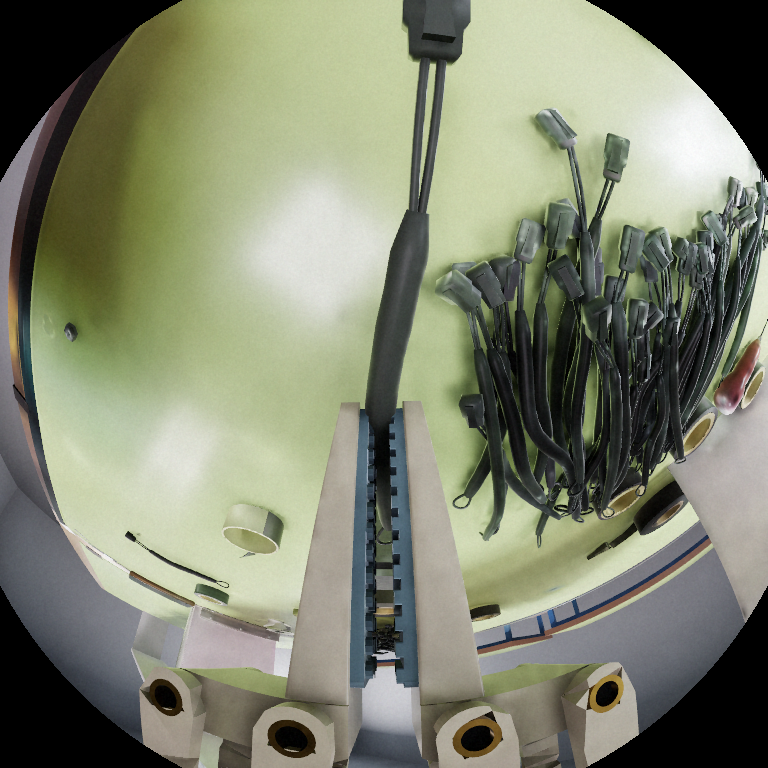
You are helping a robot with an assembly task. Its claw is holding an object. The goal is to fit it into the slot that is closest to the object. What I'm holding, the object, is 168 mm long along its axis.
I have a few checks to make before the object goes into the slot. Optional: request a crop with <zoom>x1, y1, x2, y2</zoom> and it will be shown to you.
<zoom>320, 490, 430, 600</zoom>
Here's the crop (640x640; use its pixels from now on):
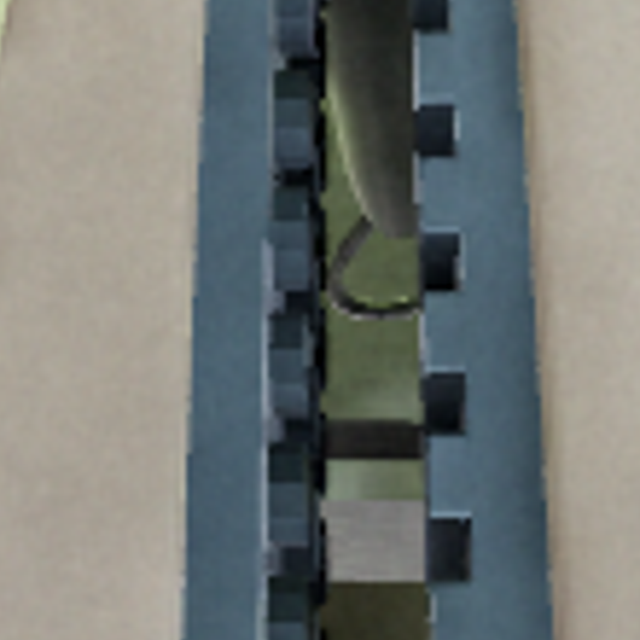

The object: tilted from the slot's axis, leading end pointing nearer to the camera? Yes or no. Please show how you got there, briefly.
Leading end at [381, 314]
30 mm back along its center line: [394, 163]
If it were straight, that would be at [400, 119]
The difference has a component of 42.7 px nearer to the camera
At about 12.94 px/mm, that's 42.7 / 12.94 = 3.3 mm
Its back end leans asin(3.3 / 30) = 6° that way, so its leading end points further from the camera
=> no

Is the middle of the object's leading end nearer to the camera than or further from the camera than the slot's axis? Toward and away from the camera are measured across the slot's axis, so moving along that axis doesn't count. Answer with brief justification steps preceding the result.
Leading end at [381, 314], slot at [369, 440]
Gap along the axis ≈ 12.8 mm
Pushed straight in, it lands at [374, 376]
Its miss has a component of 63.9 px further from the camera
Scale that way ≈ 10.54 px/mm
Offset = 63.9 / 10.54 = 6.1 mm
=> further

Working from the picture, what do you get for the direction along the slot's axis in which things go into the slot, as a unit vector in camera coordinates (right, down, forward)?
[-0.04, 0.83, 0.56]

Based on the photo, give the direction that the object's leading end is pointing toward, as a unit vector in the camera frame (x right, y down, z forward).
[-0.02, 0.76, 0.64]

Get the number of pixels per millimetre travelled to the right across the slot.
12.2

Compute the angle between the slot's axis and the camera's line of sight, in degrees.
21°
